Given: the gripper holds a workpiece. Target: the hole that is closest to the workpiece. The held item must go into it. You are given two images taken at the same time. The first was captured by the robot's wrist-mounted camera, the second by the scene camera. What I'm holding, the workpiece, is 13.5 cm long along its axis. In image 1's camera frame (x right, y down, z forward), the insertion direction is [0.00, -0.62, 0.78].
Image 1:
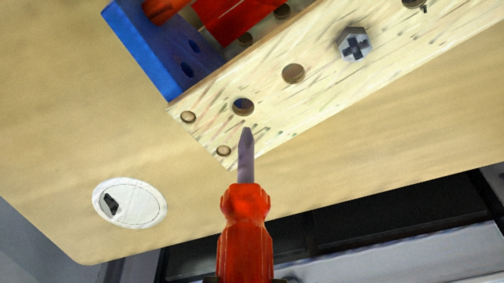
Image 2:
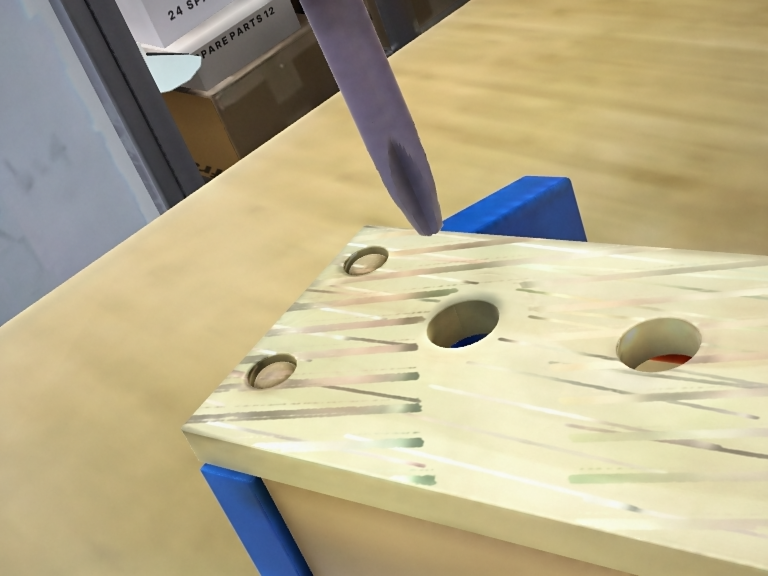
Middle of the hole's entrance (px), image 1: [243, 107]
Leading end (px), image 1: [246, 128]
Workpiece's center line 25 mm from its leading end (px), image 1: [245, 157]
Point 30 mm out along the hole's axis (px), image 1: [242, 134]
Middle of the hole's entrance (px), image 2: [462, 322]
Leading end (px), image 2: [431, 230]
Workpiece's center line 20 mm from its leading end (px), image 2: [392, 140]
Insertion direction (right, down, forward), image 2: [0.31, 0.78, 0.54]
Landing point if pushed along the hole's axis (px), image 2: [467, 328]
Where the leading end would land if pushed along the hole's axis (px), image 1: [247, 107]
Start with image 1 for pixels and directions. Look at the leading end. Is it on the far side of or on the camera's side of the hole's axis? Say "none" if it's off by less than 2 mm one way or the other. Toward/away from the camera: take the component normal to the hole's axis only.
none
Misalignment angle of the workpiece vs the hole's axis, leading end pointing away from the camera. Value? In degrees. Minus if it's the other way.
-3
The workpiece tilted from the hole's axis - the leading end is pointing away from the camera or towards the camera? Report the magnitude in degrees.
3 degrees towards
